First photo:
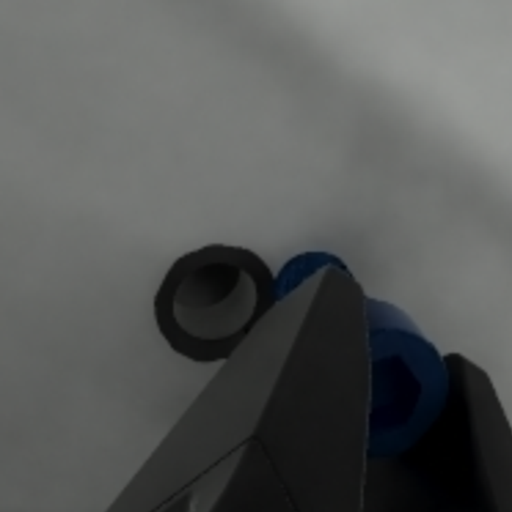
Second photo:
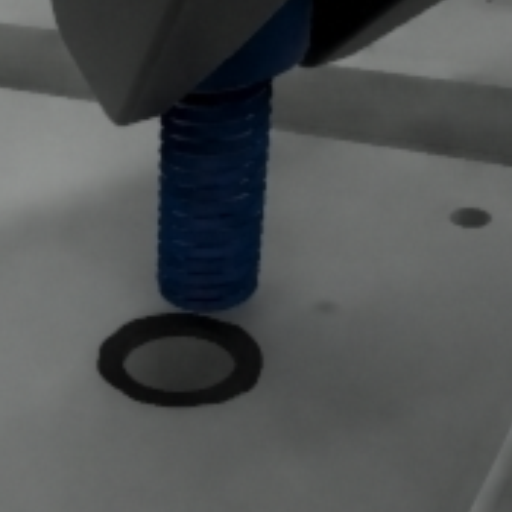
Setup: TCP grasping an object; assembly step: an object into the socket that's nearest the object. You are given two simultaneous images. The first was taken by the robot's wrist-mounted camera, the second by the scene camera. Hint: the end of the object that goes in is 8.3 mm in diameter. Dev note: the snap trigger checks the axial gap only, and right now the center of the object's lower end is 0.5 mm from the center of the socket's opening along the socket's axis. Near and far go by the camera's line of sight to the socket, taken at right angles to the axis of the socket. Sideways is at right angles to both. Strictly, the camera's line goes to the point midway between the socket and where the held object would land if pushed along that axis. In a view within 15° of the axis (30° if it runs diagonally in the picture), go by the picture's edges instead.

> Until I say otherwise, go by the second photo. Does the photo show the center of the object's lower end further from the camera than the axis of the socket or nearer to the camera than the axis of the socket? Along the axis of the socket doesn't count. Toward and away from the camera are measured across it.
Further
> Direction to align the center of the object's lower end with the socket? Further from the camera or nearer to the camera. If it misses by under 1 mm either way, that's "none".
Nearer
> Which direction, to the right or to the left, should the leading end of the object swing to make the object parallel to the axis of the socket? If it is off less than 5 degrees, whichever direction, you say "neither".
neither
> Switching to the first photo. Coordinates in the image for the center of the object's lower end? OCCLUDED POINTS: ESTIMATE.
(312, 285)
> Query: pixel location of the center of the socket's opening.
(216, 303)
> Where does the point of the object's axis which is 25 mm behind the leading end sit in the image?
(374, 379)
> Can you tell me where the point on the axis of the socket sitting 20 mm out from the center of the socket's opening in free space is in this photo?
(253, 379)
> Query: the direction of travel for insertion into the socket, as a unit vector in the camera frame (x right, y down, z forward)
[-0.32, -0.26, 0.91]
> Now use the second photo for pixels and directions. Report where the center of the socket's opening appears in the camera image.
(179, 358)
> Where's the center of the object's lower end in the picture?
(206, 285)
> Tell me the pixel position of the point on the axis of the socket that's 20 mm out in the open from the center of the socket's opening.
(185, 125)
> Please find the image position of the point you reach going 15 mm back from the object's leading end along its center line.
(213, 118)
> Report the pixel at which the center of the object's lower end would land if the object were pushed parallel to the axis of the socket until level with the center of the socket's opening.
(206, 289)
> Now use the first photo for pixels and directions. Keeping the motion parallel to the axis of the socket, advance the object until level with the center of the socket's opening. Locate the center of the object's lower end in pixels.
(311, 284)
